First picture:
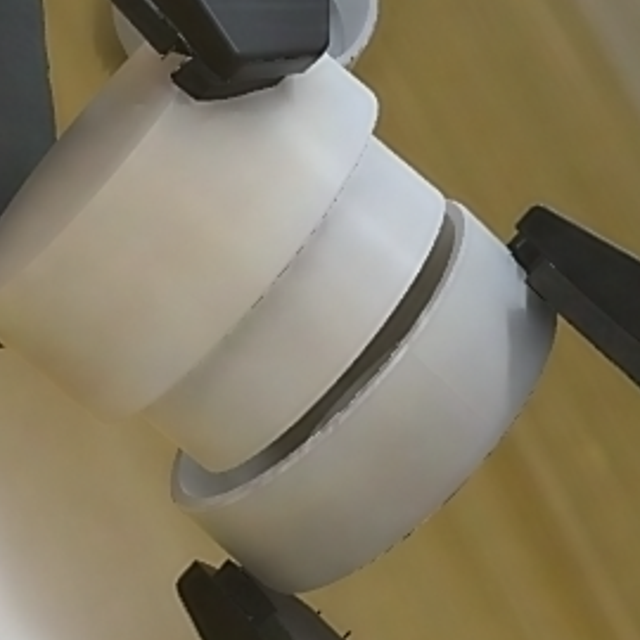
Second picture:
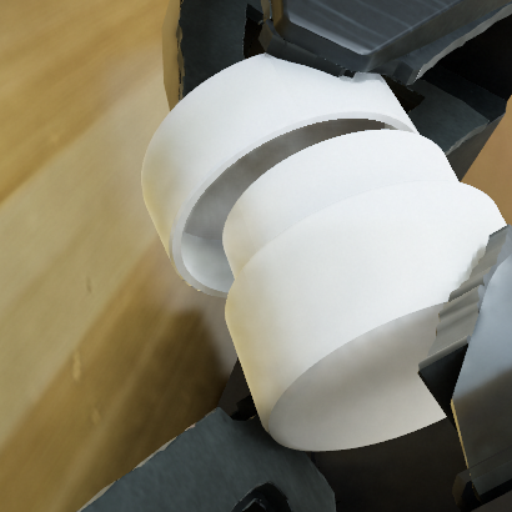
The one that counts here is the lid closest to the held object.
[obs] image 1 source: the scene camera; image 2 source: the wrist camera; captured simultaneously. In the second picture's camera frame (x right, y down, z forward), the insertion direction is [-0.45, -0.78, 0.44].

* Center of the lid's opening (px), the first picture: (314, 352)
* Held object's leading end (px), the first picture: (321, 330)
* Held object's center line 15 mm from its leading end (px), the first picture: (179, 212)
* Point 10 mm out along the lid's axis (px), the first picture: (227, 270)
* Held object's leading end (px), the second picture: (339, 211)
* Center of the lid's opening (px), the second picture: (304, 213)
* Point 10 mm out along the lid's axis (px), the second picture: (339, 276)
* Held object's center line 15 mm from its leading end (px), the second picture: (384, 314)
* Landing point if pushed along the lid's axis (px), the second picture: (332, 200)
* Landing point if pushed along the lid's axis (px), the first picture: (337, 345)
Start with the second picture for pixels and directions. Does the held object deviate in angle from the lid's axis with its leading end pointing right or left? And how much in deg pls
5° right
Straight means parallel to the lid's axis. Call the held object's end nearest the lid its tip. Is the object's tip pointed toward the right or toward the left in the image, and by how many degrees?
Toward the right, 5°
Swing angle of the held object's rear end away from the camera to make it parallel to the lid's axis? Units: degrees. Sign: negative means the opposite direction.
-1
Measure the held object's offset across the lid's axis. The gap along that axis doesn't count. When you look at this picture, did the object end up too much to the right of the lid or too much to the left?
right
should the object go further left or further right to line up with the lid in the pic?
further left
